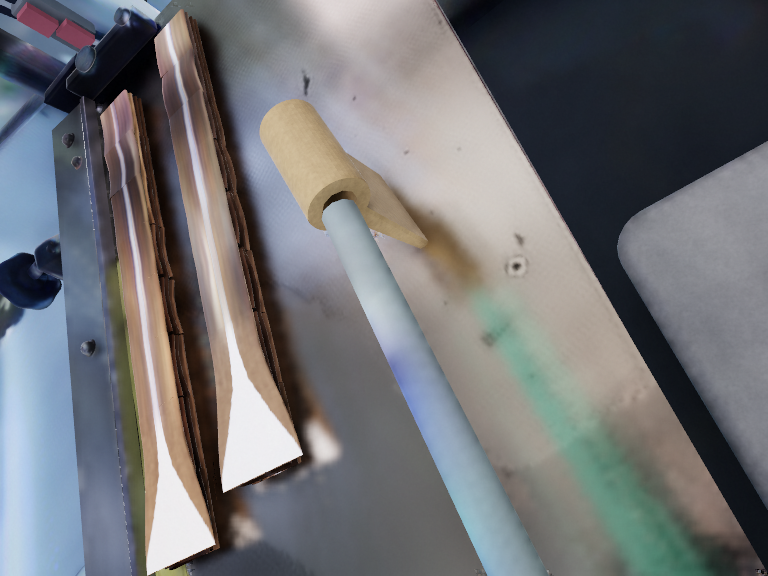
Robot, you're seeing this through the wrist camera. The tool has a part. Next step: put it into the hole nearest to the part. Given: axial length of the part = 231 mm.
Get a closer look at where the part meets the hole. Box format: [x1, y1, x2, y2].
[230, 140, 440, 350]
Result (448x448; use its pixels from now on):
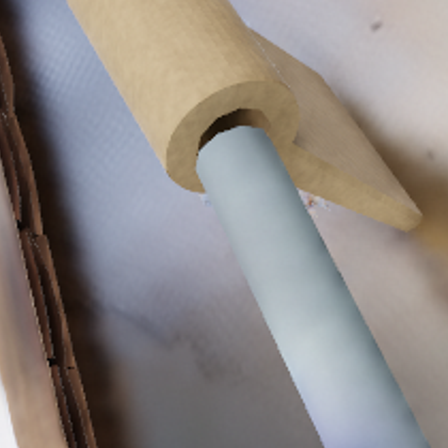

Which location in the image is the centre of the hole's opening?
(234, 139)

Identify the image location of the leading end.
(233, 155)

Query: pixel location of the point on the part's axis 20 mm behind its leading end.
(281, 250)

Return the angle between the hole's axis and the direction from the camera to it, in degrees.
50.6

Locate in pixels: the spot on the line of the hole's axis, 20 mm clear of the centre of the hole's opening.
(287, 222)

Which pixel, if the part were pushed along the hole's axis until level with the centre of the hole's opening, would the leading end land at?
(210, 118)

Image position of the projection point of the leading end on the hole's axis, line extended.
(257, 175)

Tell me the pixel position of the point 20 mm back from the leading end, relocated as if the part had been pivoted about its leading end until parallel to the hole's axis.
(290, 244)

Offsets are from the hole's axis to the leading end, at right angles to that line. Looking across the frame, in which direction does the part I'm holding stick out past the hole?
To the left.

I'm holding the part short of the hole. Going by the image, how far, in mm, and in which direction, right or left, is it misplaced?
1.4 mm, left

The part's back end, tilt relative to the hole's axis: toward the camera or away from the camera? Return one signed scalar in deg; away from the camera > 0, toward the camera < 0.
0.4

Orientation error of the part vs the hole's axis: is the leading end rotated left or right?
Right

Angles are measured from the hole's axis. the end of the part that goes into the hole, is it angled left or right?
right

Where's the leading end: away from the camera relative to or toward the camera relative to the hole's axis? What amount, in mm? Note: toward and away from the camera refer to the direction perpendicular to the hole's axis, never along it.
7.6 mm toward

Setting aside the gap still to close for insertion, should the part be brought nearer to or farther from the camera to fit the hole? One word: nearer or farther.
farther
